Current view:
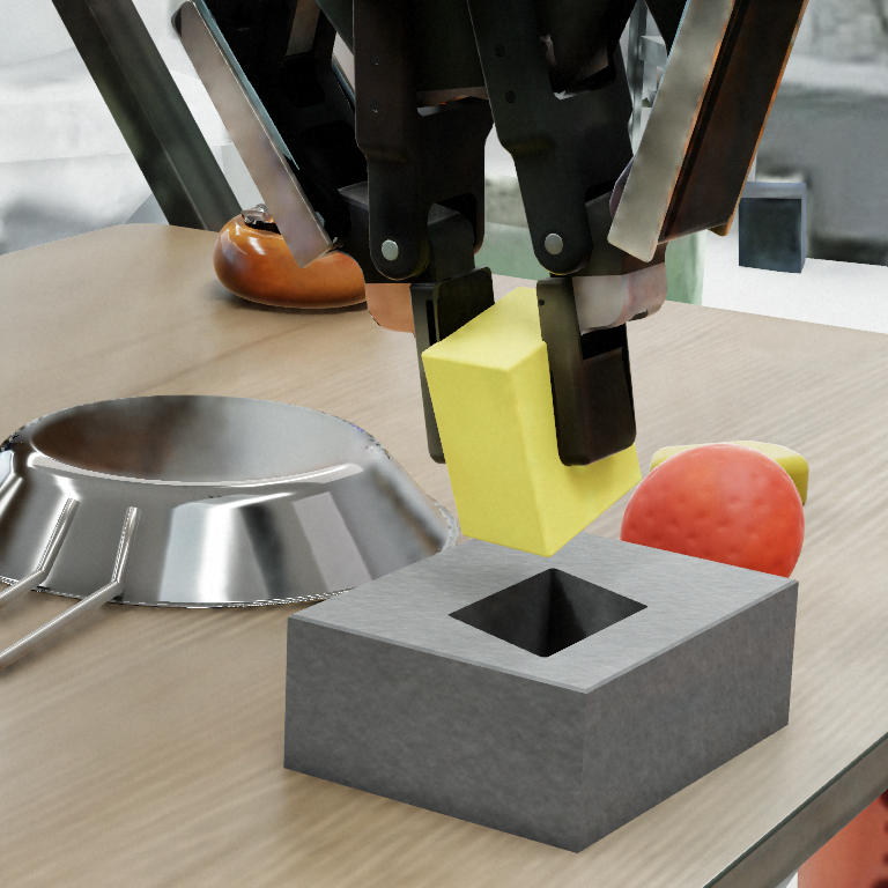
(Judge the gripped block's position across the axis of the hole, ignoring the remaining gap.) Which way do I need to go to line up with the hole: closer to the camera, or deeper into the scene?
Closer to the camera.
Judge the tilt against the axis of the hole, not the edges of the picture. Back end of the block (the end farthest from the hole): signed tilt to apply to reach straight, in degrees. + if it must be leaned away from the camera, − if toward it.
5°
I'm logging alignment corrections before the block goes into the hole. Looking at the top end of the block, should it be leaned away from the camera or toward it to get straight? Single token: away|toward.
away
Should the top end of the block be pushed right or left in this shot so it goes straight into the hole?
Right.
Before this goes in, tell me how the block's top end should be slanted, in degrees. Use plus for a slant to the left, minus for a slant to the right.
-14°
